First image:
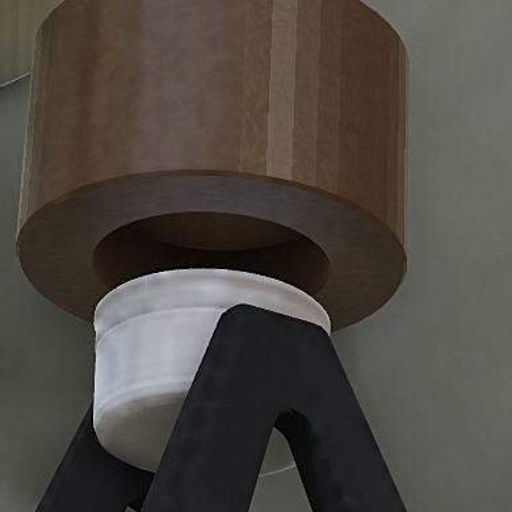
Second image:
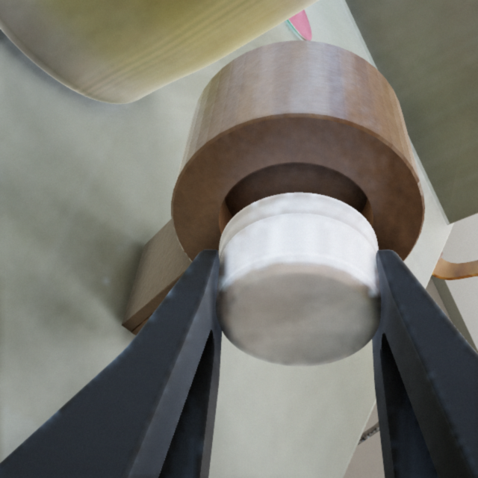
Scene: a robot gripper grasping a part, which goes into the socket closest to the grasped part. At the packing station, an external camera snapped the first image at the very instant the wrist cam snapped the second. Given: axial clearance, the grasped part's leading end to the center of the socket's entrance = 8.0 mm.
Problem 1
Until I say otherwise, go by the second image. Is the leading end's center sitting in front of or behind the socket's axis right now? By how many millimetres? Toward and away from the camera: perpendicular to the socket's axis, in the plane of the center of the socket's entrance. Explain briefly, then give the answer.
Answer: The second image: leading end at (297, 252), socket at (294, 225)
The first image: leading end at (212, 319), socket at (211, 266)
Let g be the gap along the axis, d the offset away from the second image's camera, and s the offset to the right in the second image
s ≈ 0.5 mm
In the second image it looks 5.5 mm out along the axis: 0.66 g + 0.75 d = 5.5
In the first image it looks 0.5 mm across the axis (right is positive): 0.86 d + 0.51 s = 0.5
Solving: g = 8.0 mm, d = 0.3 mm
=> behind, 0.3 mm
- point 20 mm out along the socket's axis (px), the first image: (204, 403)
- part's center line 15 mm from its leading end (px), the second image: (297, 310)
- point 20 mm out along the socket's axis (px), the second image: (294, 297)
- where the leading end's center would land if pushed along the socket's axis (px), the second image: (297, 226)
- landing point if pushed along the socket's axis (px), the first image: (215, 266)

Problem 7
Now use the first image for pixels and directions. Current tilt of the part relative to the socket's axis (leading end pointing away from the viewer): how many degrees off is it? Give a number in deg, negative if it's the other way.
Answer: 0
